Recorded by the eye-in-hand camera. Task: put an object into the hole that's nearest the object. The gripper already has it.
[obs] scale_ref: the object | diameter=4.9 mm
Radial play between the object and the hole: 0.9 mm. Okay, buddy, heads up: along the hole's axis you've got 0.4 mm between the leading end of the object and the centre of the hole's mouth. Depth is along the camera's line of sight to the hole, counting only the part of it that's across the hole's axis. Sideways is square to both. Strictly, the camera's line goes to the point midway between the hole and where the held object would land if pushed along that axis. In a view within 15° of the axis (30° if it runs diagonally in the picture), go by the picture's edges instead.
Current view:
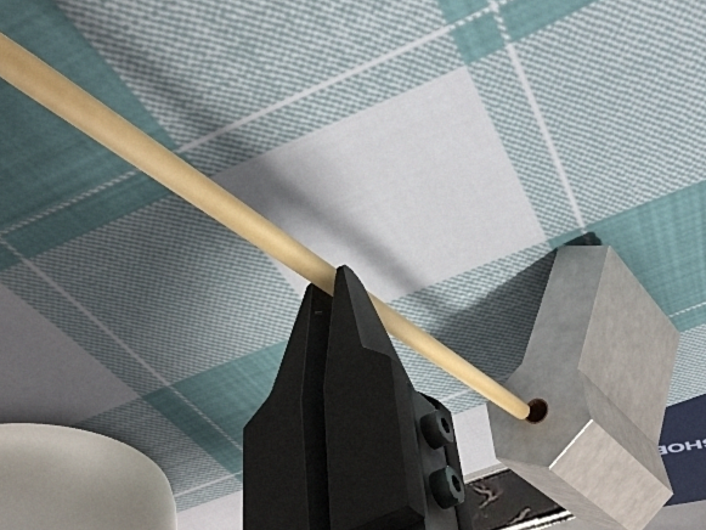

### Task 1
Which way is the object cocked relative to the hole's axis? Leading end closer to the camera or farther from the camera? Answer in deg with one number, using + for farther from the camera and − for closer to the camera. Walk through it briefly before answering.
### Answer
If it were straight, the object would be seen about 37° from end-on
It's seen about 26° from end-on
Its rear end leans 37 - 26 = 11° closer to the camera, so its leading end points farther from the camera
=> 11
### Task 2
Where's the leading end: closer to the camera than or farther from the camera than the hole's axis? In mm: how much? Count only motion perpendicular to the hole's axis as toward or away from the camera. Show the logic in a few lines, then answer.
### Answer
Leading end at (522, 411), hole at (536, 411)
Gap along the axis ≈ 0.4 mm
Pushed straight in, it lands at (523, 411)
Its miss has a component of 9.7 px farther from the camera
Scale that way ≈ 2.91 px/mm
Offset = 9.7 / 2.91 = 3.3 mm
=> 3.3 mm farther
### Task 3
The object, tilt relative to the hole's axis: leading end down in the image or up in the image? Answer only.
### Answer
Up
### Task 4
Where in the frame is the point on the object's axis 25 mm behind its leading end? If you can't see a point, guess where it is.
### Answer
(486, 386)
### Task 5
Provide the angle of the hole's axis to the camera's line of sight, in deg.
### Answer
36
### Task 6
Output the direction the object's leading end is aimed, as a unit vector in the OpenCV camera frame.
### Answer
[0.50, 0.44, 0.75]
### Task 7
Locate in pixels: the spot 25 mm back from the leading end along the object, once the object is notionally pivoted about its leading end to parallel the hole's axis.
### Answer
(477, 374)
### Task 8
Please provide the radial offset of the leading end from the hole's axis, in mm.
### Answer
4.2
